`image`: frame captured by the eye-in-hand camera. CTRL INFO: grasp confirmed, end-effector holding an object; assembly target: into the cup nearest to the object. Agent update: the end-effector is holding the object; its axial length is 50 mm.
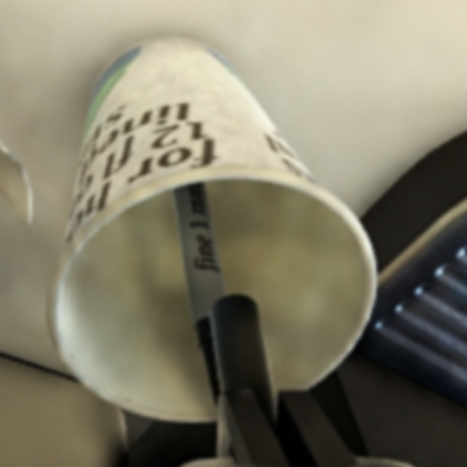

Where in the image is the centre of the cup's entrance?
(211, 314)

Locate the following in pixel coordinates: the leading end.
(234, 312)

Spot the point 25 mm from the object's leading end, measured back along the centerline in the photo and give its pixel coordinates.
(247, 387)

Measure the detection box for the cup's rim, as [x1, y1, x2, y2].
[58, 180, 366, 417]

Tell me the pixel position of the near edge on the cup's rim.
(178, 186)

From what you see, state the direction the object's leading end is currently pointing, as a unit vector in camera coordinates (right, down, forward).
[-0.01, -0.67, 0.74]

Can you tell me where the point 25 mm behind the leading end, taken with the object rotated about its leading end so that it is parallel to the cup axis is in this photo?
(253, 385)

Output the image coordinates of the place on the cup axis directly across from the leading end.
(220, 351)

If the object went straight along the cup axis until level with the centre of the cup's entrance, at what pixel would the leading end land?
(224, 275)

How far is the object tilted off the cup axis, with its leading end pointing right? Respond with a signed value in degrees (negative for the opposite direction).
3

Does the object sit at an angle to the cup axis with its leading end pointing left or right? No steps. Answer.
Right

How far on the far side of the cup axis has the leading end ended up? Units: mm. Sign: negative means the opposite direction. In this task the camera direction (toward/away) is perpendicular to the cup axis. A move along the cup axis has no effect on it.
-12.0
